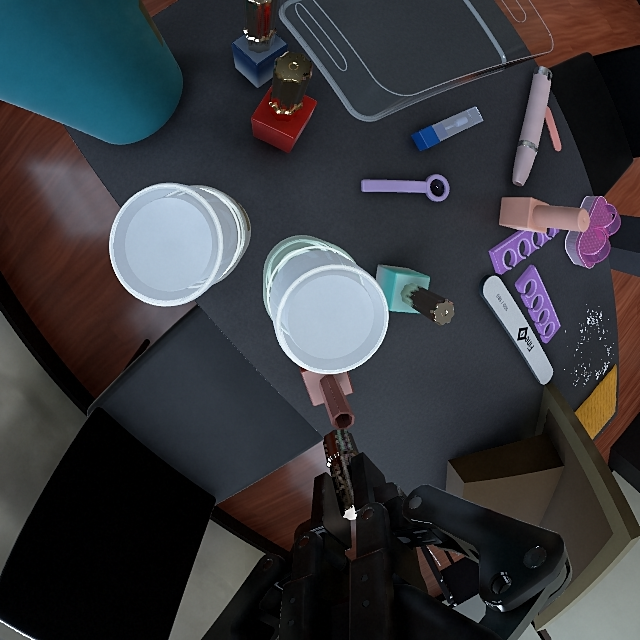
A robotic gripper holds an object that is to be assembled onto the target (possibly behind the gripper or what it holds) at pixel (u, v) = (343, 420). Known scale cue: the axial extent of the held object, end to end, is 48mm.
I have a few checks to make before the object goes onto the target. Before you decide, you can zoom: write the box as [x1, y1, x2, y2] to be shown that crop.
[270, 380, 410, 520]
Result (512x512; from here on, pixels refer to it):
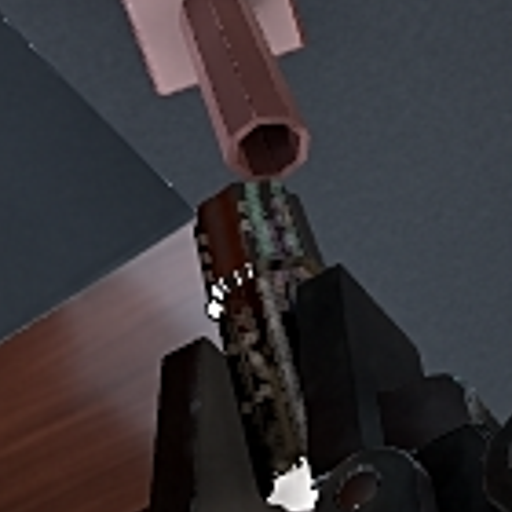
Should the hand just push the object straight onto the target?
No. Swing the object's back end 2° to the right and 9° toward the viewer, pivoting on its leading end. Shift the object 6.6 mm to the right and 6.6 mm toward the viewer. Then guide it straight on.
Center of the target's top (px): [268, 149]
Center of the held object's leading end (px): [246, 216]
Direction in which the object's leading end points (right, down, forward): [-0.17, -0.45, 0.88]
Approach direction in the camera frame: [-0.17, -0.31, 0.94]
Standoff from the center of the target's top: 5.4 mm
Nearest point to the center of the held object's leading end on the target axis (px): [276, 170]
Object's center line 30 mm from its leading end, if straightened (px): [294, 353]
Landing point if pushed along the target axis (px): [239, 194]
